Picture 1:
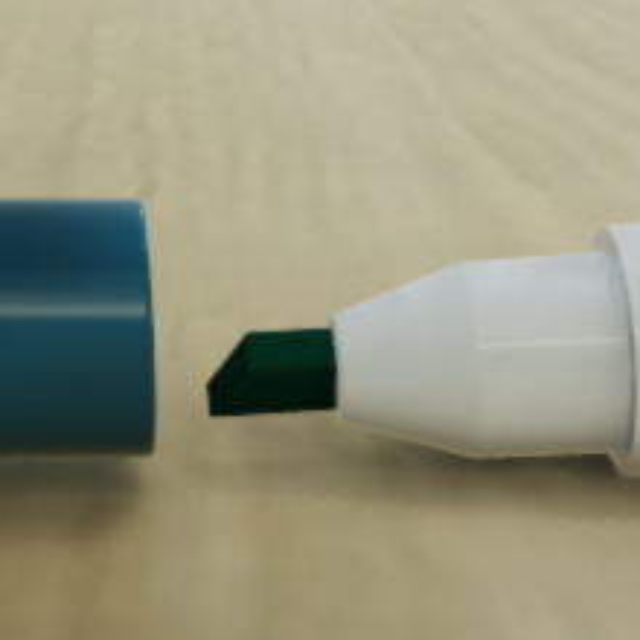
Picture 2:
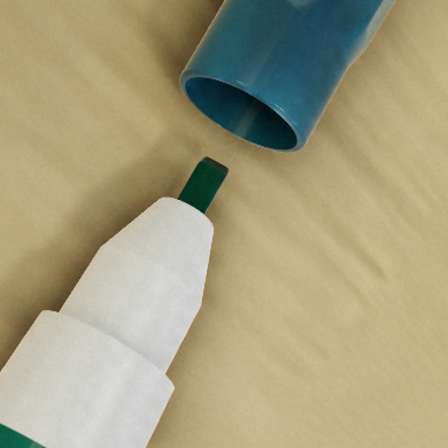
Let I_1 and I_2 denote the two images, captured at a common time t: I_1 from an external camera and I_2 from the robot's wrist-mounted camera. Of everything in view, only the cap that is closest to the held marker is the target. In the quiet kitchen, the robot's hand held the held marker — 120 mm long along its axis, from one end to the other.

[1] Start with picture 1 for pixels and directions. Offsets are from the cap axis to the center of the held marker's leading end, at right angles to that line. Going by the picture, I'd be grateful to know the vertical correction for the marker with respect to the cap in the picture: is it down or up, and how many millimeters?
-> Up, 3.4 mm
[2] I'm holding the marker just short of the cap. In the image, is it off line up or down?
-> down
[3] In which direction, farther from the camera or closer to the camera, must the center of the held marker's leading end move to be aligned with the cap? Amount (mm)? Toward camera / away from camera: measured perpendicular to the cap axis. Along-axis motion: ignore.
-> 4.5 mm closer
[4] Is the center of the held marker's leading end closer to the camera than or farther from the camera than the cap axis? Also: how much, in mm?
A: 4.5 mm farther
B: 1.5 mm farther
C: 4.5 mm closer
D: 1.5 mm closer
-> A
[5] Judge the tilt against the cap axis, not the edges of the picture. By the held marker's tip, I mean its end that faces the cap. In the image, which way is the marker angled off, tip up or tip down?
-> Tip down
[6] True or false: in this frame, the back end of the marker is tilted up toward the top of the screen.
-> True
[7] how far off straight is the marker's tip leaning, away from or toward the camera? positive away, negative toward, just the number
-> +3°
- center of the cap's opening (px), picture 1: (148, 328)
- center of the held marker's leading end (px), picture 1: (206, 385)
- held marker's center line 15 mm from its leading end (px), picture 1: (457, 370)
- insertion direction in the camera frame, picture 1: [-0.94, 0.05, -0.32]
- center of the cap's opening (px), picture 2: (240, 114)
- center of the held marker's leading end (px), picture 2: (219, 157)
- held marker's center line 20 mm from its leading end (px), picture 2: (127, 316)
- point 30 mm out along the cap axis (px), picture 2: (96, 366)
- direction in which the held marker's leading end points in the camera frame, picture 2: [0.49, -0.85, 0.20]
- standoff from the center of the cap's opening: 3.4 mm
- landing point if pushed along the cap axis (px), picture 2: (235, 131)
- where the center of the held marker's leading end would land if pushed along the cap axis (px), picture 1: (147, 387)
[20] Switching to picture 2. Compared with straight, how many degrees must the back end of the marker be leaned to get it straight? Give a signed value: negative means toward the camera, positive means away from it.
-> +4°
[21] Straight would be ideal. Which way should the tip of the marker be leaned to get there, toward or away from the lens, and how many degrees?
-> Toward the lens, 4°
